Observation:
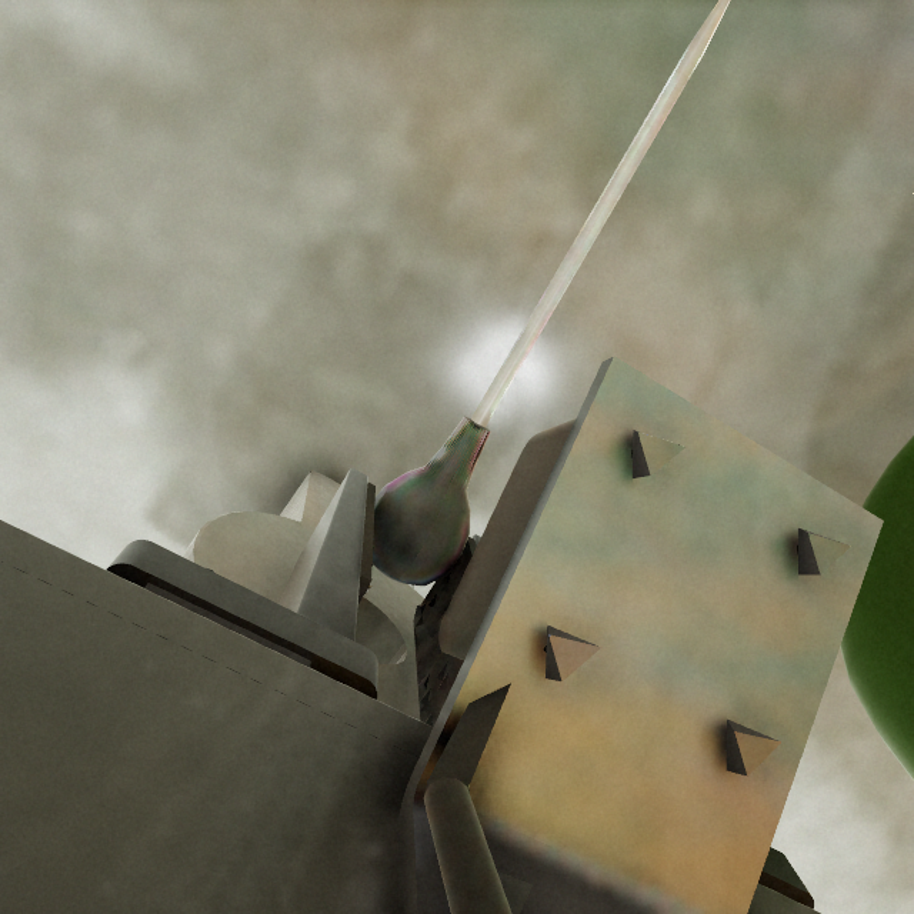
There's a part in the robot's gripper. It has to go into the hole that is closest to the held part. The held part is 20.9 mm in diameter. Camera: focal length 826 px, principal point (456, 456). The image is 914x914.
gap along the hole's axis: 13 mm
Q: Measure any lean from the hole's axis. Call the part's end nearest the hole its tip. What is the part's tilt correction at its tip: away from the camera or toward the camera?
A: The tip needs 2° away from the camera.
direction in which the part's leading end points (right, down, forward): [-0.50, 0.85, 0.15]
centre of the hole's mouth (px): (356, 621)
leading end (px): (390, 573)
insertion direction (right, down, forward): [-0.58, 0.79, 0.19]
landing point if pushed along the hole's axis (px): (353, 623)
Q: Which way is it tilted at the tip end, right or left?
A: right
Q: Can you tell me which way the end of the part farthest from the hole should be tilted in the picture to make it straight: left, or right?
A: Right
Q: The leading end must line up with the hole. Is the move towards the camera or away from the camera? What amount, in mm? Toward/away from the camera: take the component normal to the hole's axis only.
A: 2 mm away
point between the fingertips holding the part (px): (394, 553)
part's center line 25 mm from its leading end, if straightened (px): (461, 476)
